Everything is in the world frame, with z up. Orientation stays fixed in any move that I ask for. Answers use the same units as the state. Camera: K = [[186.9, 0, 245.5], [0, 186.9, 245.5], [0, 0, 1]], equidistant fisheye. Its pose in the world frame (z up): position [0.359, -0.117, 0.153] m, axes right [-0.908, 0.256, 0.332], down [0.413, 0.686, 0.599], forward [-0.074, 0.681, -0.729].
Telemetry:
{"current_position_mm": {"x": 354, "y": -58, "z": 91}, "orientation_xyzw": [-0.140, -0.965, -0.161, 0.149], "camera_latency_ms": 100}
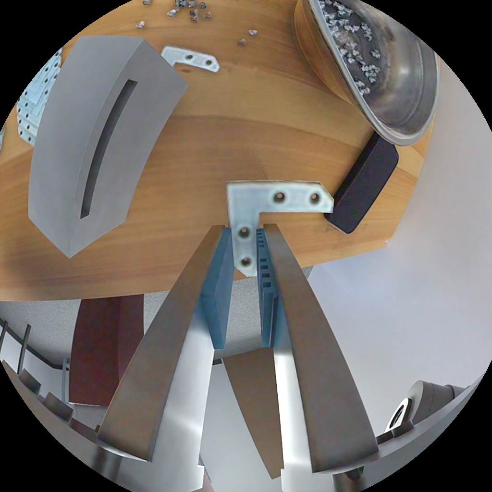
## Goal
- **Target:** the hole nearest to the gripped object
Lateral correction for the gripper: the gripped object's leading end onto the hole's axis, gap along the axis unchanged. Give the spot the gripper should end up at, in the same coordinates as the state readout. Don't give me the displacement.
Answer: {"x": 366, "y": -61, "z": 112}
